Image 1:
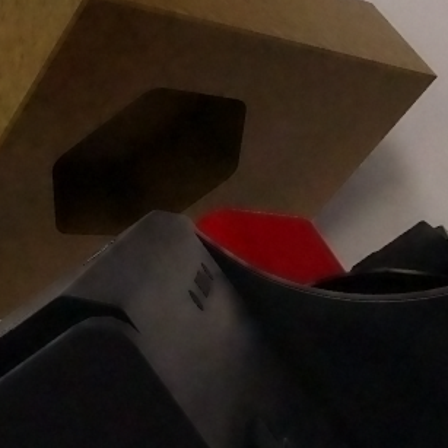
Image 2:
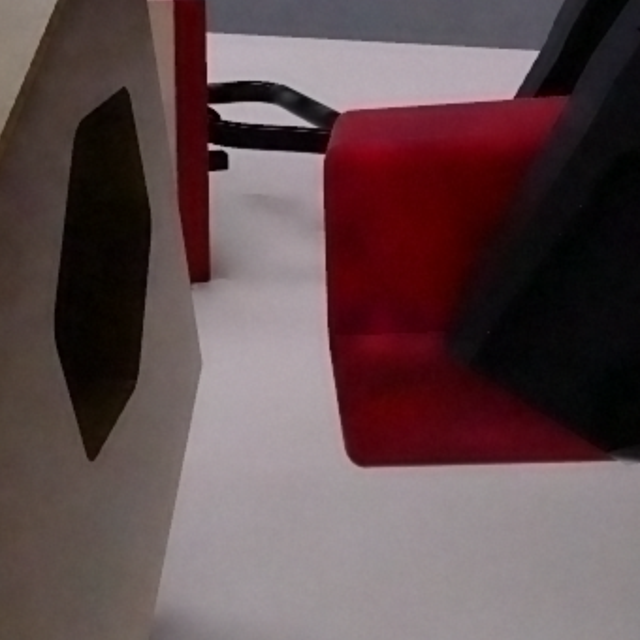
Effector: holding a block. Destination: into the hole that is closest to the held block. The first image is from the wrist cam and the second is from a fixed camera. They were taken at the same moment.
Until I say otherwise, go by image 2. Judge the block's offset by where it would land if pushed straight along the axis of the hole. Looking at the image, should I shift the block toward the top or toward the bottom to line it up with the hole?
Shift it toward the top of the image.
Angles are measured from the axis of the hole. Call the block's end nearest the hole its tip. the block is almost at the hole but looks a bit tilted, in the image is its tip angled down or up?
its tip is angled down.
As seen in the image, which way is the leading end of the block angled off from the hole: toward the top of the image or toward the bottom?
bottom
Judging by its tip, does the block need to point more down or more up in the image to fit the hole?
up
